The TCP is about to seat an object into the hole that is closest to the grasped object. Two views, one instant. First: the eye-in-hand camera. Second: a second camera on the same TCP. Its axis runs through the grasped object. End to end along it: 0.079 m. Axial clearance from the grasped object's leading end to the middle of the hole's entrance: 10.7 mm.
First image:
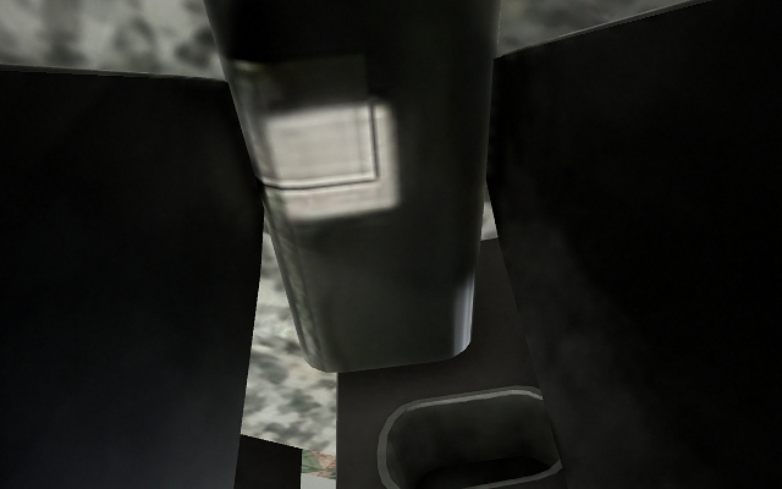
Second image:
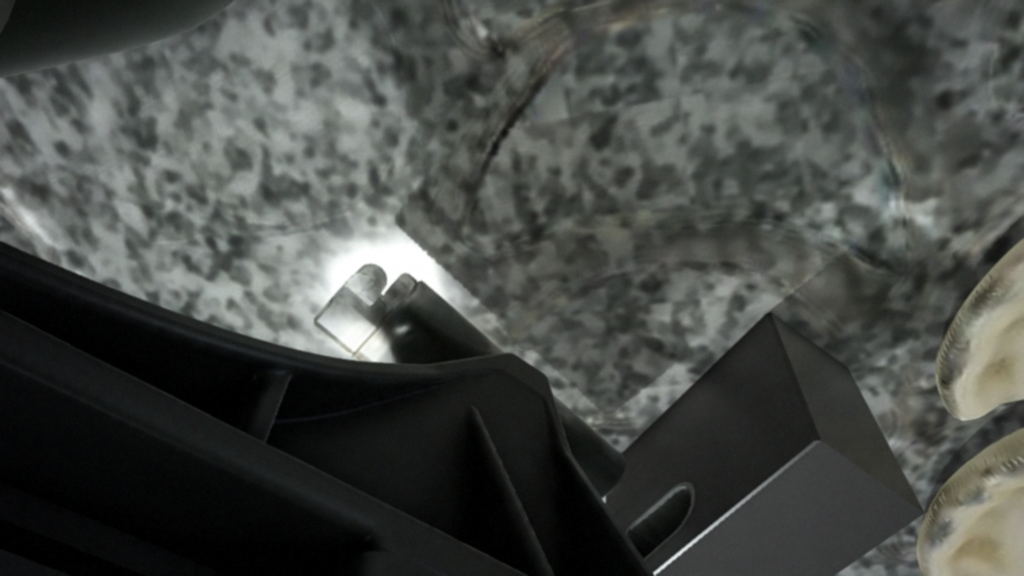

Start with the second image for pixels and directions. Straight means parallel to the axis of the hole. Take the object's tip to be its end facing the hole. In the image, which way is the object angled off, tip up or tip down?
Tip down
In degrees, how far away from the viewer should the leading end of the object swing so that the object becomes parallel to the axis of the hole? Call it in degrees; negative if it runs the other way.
-5.5
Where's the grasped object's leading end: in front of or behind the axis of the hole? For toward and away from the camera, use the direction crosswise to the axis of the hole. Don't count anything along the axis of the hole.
Behind
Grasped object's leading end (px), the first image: (387, 336)
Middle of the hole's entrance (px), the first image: (474, 438)
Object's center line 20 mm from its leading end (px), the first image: (377, 233)
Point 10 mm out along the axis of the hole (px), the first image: (466, 400)
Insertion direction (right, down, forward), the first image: [0.19, 0.71, 0.68]
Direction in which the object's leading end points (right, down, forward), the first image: [0.06, 0.72, 0.70]
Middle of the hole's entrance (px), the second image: (654, 527)
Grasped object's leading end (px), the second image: (594, 491)
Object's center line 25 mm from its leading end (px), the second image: (520, 429)
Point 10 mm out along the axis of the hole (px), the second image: (619, 504)
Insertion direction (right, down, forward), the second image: [0.82, 0.56, 0.12]
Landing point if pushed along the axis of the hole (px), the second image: (628, 513)
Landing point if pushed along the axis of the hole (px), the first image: (401, 377)
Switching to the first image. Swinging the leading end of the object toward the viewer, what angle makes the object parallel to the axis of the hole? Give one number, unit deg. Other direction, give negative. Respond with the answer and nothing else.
1.8
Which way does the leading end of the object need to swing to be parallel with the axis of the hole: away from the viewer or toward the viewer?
Toward
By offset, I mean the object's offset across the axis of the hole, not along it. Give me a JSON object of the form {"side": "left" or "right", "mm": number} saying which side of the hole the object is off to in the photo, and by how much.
{"side": "left", "mm": 8}
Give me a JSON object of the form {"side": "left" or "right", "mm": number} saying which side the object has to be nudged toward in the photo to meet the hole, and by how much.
{"side": "right", "mm": 8}
